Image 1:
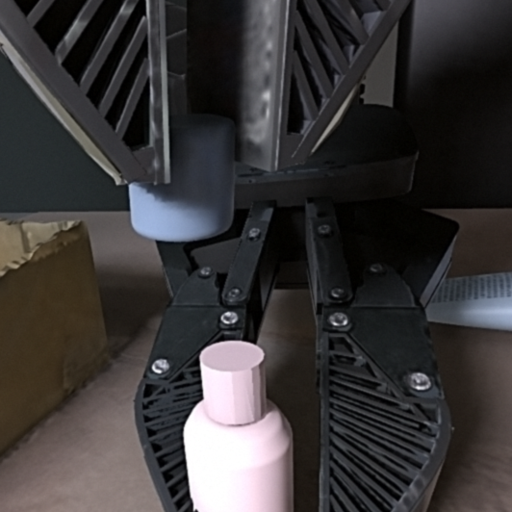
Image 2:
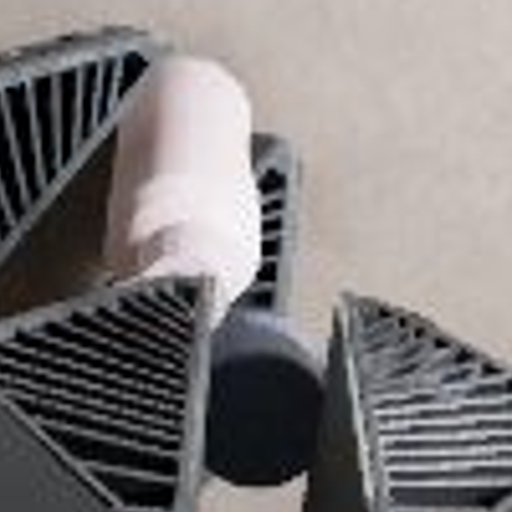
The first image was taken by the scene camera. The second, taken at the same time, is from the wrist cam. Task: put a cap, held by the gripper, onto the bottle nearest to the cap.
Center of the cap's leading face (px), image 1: (181, 225)
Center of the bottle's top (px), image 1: (231, 355)
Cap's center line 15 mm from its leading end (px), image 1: (179, 120)
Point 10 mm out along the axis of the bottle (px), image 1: (228, 304)
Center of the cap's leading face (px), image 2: (256, 377)
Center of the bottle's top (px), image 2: (181, 298)
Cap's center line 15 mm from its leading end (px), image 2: (258, 424)
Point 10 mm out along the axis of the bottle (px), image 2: (180, 332)
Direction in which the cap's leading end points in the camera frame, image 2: [-0.02, -0.22, 0.98]
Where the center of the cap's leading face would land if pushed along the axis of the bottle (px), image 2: (250, 282)
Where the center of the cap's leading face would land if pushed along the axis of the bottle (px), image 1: (196, 374)
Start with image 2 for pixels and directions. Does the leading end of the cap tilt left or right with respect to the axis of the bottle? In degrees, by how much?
Right, 1°
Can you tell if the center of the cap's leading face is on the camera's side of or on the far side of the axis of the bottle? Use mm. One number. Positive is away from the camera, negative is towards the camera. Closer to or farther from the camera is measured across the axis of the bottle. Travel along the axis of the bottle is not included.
-1.9
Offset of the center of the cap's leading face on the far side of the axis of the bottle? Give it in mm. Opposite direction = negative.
-1.9
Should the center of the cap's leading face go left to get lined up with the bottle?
Yes
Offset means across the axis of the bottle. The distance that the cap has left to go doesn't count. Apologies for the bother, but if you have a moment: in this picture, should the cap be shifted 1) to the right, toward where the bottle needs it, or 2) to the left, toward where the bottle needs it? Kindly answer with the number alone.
2
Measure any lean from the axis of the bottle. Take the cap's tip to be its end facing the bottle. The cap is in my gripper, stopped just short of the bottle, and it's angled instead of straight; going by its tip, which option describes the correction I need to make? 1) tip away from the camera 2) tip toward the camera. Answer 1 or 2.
2
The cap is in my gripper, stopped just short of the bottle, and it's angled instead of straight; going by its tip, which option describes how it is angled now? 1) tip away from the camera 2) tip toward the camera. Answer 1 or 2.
1
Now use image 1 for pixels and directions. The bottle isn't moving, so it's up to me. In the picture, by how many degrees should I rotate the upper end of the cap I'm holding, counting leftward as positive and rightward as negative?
4°
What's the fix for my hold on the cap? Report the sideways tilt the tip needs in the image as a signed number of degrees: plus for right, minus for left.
4°
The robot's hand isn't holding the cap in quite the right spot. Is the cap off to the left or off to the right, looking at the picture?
It's off to the left.
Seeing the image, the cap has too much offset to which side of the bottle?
The left
